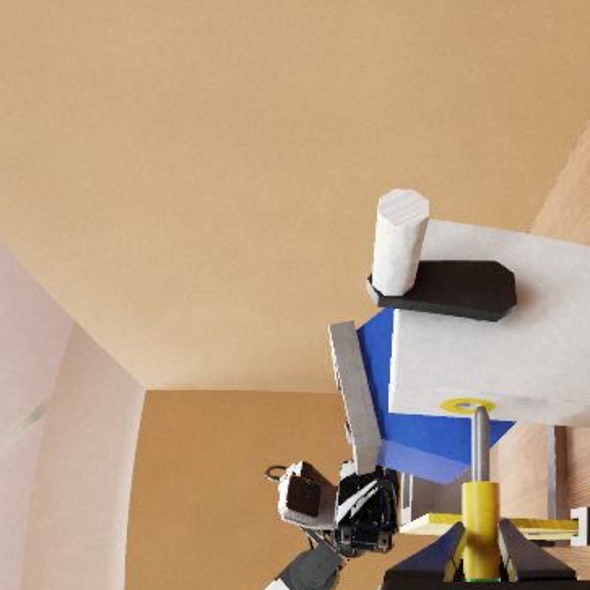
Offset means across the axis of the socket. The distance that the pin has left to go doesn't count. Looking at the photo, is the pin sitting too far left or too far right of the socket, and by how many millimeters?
Too far right, 6.1 mm
